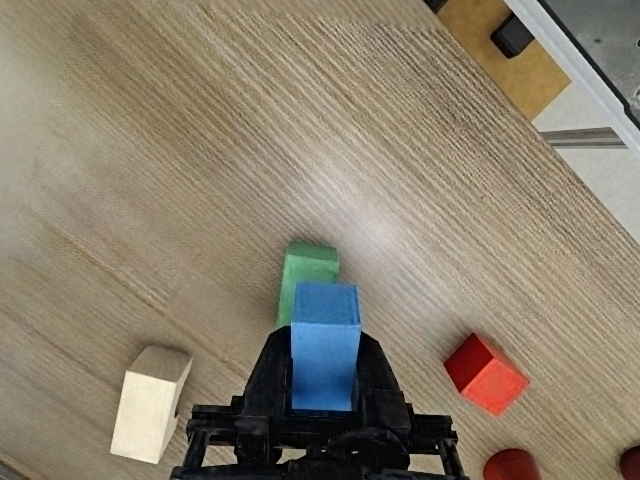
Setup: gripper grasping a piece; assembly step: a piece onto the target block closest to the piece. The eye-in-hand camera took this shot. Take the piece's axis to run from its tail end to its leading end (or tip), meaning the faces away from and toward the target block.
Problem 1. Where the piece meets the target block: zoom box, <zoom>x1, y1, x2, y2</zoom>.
<zoom>200, 210, 430, 440</zoom>
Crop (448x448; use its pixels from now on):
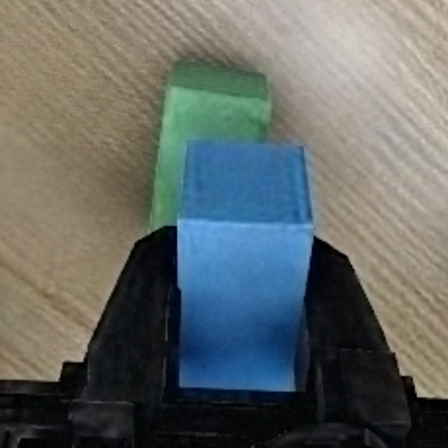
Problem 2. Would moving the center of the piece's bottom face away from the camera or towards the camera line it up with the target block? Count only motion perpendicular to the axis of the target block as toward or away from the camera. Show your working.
Leading end at (238, 233), target block at (205, 191)
Gap along the axis ≈ 16.4 mm
Pushed straight on, it lands at (237, 205)
Its miss has a component of 13.3 px away from the camera
Scale that way ≈ 3.3 px/mm
Offset = 13.3 / 3.3 = 4.0 mm
So: Towards
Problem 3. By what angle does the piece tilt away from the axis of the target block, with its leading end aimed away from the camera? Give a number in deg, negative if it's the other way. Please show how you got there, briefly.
If it were straight, the piece would be seen about 28° from end-on
It's seen about 42° from end-on
Its tail end leans 42 - 28 = 14° away from the camera, so its leading end points towards the camera
So: -14
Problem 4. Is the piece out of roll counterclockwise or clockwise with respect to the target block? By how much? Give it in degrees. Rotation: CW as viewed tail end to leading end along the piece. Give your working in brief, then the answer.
Across its leading end, its midline runs from (183, 230) to (292, 236)
Matched to the target block, that would run from (184, 227) to (292, 240)
So it's rolled about 5° counterclockwise
So: 5° counterclockwise
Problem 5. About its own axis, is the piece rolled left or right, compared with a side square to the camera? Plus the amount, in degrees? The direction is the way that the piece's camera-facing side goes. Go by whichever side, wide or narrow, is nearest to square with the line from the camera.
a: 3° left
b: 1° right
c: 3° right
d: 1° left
c
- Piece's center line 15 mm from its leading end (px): (238, 277)
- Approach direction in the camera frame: [0.00, -0.24, 0.97]
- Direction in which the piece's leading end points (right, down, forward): [0.01, -0.48, 0.88]
